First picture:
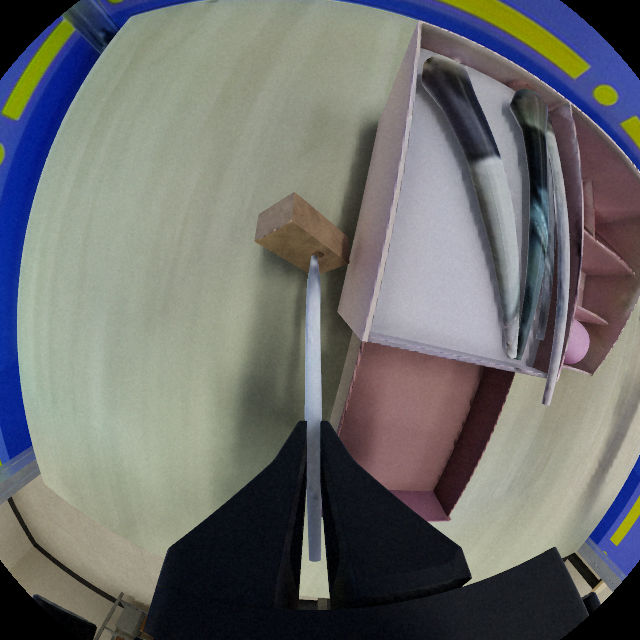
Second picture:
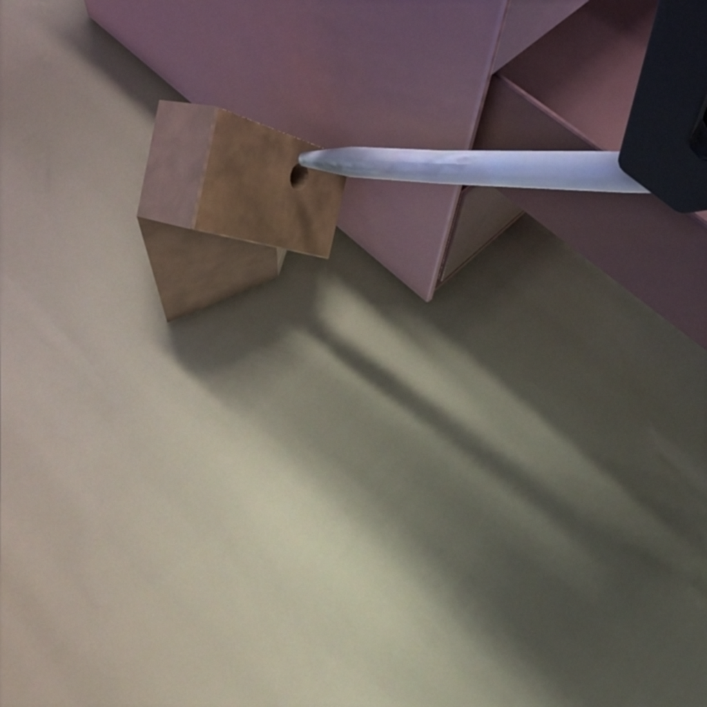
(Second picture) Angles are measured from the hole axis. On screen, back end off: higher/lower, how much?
Higher, 4.5°

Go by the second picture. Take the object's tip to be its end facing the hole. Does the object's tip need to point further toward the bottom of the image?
No

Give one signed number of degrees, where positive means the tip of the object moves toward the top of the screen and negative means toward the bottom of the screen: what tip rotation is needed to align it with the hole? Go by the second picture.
4.5

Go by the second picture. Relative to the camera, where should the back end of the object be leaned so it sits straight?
Away from the camera

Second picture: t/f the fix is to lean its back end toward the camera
false

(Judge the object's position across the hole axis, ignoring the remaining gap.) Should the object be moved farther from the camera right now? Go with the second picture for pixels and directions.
Yes

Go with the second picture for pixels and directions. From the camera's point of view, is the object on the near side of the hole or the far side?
The near side.

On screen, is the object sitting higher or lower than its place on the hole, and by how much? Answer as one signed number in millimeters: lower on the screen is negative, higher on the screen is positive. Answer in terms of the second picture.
+4.3 mm

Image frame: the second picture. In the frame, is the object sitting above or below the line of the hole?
Above

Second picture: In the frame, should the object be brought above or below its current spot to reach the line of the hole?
Below
